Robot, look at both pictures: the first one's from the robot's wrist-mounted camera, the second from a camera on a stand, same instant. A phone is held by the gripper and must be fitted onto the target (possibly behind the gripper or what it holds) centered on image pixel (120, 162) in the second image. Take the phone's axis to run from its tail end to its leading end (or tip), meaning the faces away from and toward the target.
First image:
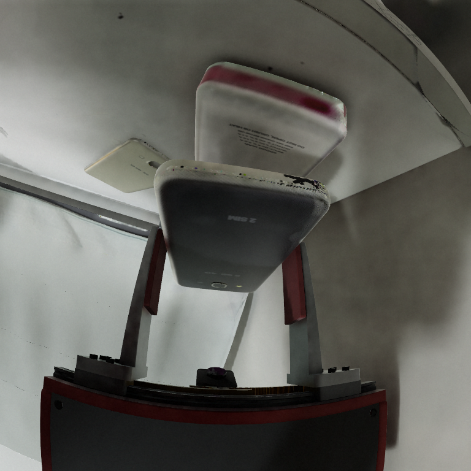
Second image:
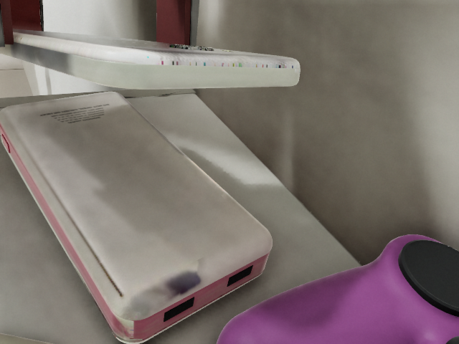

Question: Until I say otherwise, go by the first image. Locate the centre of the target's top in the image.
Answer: [243, 181]

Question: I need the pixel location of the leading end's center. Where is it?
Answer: [225, 248]

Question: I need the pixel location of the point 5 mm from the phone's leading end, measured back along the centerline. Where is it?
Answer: [225, 255]

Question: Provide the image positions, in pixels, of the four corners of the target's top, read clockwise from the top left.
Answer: [200, 93], [343, 139], [261, 221], [196, 204]

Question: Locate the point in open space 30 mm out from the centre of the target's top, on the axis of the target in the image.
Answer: [234, 222]

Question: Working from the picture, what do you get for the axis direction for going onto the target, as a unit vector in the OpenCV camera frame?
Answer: [0.22, -0.95, 0.23]

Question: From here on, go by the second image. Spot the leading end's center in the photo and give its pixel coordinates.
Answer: [112, 62]

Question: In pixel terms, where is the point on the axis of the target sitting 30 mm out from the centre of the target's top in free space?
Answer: [119, 106]

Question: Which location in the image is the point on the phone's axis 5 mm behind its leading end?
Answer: [112, 49]

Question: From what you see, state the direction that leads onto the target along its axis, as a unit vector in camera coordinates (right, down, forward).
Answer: [-0.17, 0.79, 0.58]

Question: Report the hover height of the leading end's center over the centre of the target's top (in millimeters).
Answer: 49

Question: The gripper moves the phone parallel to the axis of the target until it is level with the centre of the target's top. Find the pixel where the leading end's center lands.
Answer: [114, 159]

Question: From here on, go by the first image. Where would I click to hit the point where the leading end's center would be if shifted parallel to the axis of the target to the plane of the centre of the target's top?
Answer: [242, 179]

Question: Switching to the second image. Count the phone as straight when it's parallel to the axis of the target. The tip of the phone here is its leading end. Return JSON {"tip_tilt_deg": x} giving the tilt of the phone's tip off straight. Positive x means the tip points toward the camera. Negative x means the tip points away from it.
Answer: {"tip_tilt_deg": 18}

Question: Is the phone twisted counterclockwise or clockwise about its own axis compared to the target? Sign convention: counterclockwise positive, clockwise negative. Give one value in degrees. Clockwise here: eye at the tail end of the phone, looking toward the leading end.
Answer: 2

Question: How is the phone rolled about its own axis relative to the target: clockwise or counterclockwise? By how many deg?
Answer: 2 degrees counterclockwise

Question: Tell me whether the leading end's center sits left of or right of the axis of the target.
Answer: Left

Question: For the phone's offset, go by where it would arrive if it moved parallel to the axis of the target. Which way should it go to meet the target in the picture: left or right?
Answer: Right
